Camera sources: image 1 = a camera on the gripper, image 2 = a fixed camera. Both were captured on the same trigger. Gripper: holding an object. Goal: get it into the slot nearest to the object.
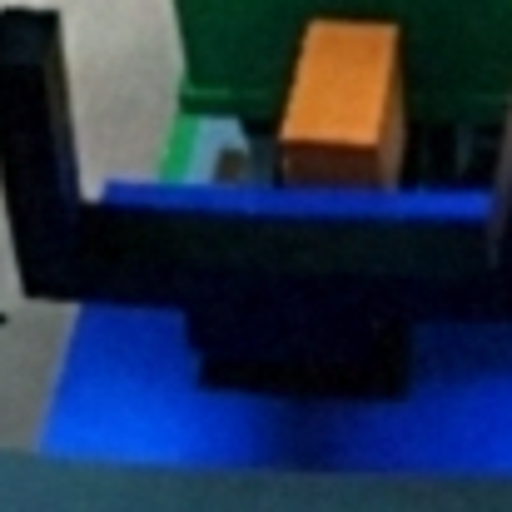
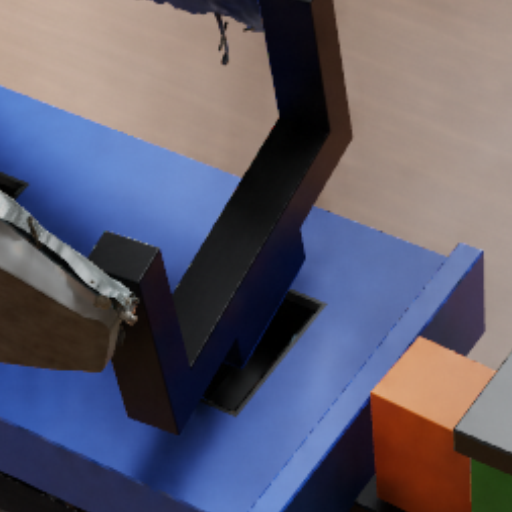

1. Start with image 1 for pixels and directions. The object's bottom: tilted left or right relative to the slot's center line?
left
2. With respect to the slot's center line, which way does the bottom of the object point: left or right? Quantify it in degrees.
left, 7.3°
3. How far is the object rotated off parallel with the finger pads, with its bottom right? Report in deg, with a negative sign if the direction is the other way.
0.6
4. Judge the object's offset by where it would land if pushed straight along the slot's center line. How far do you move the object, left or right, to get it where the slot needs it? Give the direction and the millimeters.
2.6 mm right
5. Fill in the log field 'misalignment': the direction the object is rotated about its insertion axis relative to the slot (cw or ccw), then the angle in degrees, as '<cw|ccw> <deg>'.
ccw 5.4
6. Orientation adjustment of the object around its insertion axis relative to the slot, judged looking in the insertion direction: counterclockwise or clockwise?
clockwise
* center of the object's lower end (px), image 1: (279, 336)
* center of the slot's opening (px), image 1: (305, 354)
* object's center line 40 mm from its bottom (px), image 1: (289, 75)
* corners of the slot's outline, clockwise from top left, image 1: (218, 314), (405, 323), (399, 394), (204, 383)
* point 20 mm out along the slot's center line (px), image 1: (288, 245)
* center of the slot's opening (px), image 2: (246, 344)
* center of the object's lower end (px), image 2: (251, 312)
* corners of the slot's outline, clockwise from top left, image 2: (258, 282), (317, 306), (233, 409), (173, 383)
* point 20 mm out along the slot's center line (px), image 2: (234, 244)
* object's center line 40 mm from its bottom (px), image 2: (212, 128)
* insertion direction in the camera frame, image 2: [0.15, 0.67, 0.73]
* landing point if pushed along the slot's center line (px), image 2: (253, 331)
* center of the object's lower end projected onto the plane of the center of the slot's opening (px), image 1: (282, 355)
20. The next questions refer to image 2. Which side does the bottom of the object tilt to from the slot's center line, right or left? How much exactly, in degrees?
right, 3.3°
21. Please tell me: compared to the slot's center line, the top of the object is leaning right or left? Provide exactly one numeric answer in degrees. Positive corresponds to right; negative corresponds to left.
-3.3
